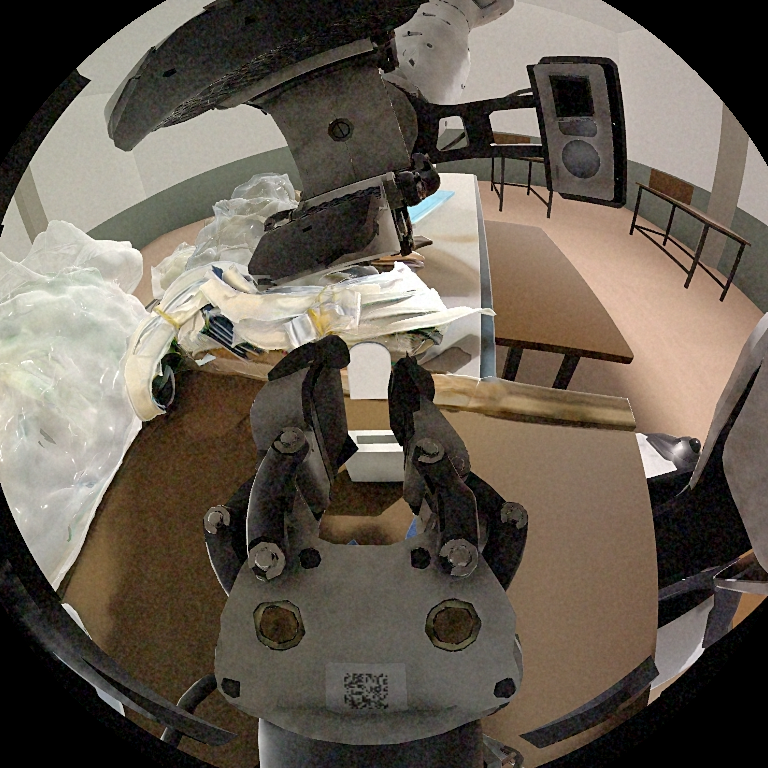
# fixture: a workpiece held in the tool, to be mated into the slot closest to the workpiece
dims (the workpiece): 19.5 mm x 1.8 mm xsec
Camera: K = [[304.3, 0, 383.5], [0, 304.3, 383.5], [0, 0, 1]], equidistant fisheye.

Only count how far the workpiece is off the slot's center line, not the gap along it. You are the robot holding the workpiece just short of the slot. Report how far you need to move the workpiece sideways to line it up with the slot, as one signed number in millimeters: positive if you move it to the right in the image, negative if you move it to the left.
-1.0 mm
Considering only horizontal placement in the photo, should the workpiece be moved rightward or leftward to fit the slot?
It should be moved leftward.
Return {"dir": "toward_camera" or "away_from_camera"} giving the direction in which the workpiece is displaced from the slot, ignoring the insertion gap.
{"dir": "away_from_camera"}
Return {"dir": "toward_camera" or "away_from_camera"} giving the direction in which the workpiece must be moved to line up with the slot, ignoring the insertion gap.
{"dir": "toward_camera"}
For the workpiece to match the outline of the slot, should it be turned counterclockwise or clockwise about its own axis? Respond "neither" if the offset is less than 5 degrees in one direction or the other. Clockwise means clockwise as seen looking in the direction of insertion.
neither
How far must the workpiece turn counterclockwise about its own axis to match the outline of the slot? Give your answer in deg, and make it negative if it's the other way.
-3.5
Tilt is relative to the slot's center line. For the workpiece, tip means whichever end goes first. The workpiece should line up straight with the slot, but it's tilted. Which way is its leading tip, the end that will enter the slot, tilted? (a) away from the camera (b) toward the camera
a
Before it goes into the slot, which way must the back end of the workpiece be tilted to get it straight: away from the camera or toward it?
The back end must be tilted 6.5° away from the camera.
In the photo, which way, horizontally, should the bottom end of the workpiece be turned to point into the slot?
Right
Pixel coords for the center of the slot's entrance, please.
(376, 439)
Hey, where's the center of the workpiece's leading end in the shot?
(370, 397)
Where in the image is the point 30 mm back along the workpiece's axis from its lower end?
(368, 354)
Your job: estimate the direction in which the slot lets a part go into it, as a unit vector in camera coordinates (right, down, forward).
[0.09, 0.69, 0.72]
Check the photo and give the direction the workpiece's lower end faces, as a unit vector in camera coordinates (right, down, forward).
[-0.01, 0.61, 0.79]
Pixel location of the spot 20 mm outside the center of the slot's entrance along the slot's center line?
(372, 417)
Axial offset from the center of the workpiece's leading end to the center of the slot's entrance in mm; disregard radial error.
27.9 mm
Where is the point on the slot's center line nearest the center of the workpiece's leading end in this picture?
(370, 407)
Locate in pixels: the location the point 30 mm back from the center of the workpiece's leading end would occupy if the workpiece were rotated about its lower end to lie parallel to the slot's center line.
(361, 350)
